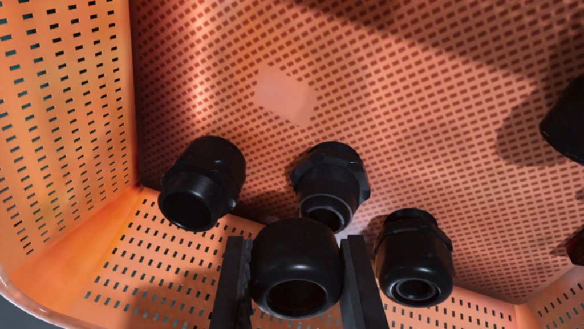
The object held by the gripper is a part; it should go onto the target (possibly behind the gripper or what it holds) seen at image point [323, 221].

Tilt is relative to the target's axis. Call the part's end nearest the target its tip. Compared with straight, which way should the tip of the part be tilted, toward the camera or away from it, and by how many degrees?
Toward the camera, 4°
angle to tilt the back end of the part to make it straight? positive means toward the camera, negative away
-4°
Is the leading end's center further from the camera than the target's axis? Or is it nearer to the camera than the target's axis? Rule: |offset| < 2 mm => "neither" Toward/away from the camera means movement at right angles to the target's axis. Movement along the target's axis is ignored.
further
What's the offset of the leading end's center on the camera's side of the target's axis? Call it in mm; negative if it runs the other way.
-3.5
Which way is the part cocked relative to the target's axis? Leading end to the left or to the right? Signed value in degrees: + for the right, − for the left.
-12
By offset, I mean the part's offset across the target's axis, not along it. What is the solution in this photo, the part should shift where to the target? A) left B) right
B
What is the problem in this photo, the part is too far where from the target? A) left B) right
A
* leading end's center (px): (295, 247)
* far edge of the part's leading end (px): (290, 273)
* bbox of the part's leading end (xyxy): [252, 216, 337, 273]
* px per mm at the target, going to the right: 2.1
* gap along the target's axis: 15.8 mm
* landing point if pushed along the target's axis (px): (301, 221)
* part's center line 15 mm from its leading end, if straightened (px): (288, 275)
